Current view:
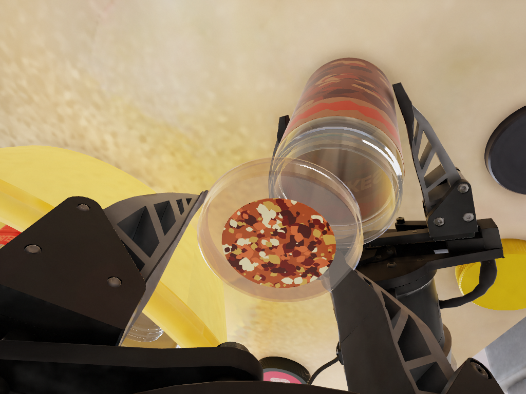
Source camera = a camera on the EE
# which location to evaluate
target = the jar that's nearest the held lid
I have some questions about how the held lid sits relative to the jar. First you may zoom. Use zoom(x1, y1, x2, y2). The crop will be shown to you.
zoom(150, 50, 470, 370)
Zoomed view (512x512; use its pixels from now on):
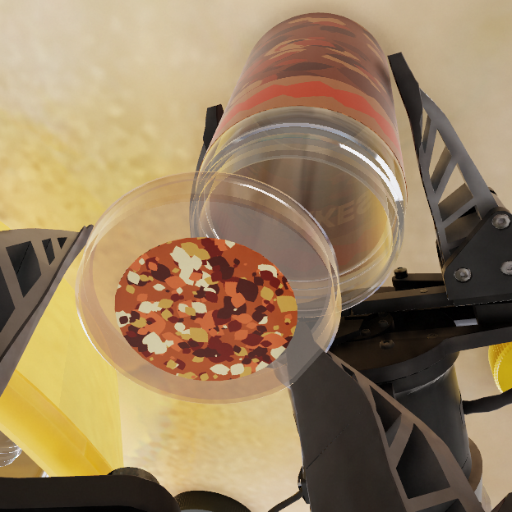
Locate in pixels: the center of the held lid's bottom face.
[207, 285]
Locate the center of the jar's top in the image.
[290, 244]
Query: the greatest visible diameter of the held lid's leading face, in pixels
257 px
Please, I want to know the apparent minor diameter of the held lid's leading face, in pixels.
206 px
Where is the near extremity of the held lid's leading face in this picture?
[227, 170]
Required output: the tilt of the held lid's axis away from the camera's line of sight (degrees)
37°
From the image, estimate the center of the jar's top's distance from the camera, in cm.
16.2 cm
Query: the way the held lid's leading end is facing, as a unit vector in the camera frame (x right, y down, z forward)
[0.11, -0.52, 0.85]
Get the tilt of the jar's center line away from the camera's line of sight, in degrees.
36°
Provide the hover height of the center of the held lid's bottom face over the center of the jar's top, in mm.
21.9 mm
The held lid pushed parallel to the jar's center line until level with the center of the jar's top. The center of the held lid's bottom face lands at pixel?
[223, 236]
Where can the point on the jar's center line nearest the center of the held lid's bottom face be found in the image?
[283, 294]
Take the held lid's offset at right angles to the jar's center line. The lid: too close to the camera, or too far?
Too far
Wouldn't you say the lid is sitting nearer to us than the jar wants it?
No
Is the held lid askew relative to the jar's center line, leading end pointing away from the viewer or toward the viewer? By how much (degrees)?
Away, 5°
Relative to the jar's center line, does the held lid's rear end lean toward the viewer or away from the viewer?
Toward
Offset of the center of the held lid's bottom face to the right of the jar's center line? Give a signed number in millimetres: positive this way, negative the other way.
-19.2
